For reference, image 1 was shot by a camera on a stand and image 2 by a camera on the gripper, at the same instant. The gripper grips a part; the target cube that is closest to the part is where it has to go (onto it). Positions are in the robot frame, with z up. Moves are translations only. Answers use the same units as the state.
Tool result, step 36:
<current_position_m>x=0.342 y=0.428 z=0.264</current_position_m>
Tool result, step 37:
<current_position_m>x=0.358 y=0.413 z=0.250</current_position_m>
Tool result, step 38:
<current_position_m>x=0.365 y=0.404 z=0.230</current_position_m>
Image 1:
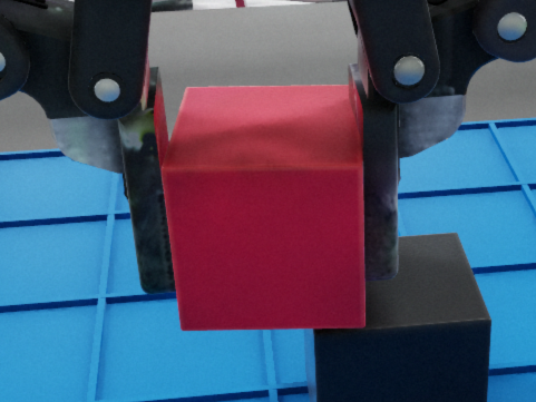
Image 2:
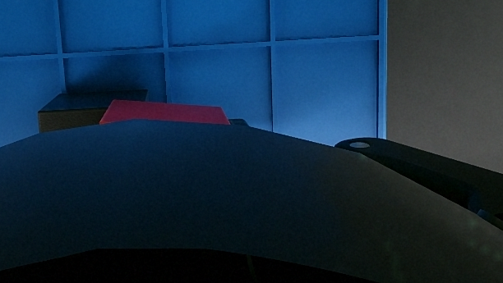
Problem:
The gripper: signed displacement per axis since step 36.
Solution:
x=0.023 y=-0.024 z=-0.034
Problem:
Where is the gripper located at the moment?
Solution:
x=0.365 y=0.404 z=0.230
